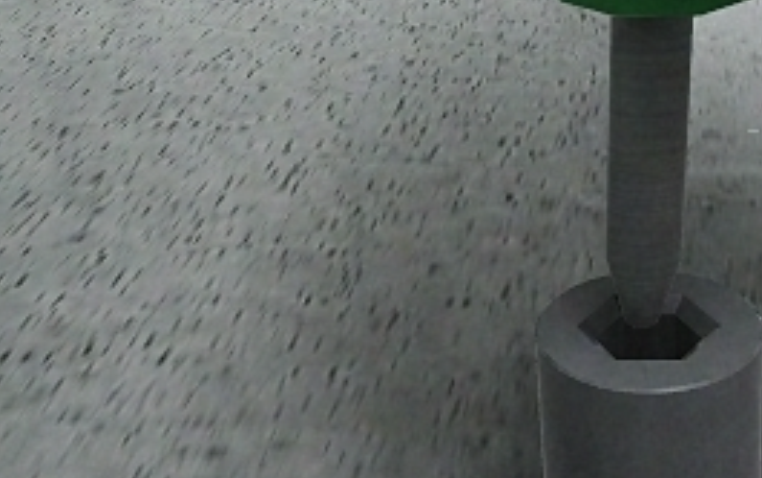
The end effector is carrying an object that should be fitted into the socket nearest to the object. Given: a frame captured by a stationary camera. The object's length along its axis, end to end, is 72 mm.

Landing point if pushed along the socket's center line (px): x=641, y=346
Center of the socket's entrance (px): x=648, y=325
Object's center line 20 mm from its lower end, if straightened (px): x=637, y=129

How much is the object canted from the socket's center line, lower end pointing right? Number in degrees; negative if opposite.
-3
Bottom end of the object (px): x=641, y=322
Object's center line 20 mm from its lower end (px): x=648, y=123

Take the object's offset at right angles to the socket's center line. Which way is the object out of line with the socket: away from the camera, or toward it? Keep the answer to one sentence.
It is out of line toward the camera.
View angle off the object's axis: 62°
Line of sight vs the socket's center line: 58°
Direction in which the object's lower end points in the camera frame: [0.05, 0.90, 0.42]

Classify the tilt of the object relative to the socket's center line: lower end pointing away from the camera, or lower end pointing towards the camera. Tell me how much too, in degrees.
4° towards

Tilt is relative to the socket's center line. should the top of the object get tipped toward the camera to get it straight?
yes
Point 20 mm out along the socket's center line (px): x=644, y=139
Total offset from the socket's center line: 3.7 mm
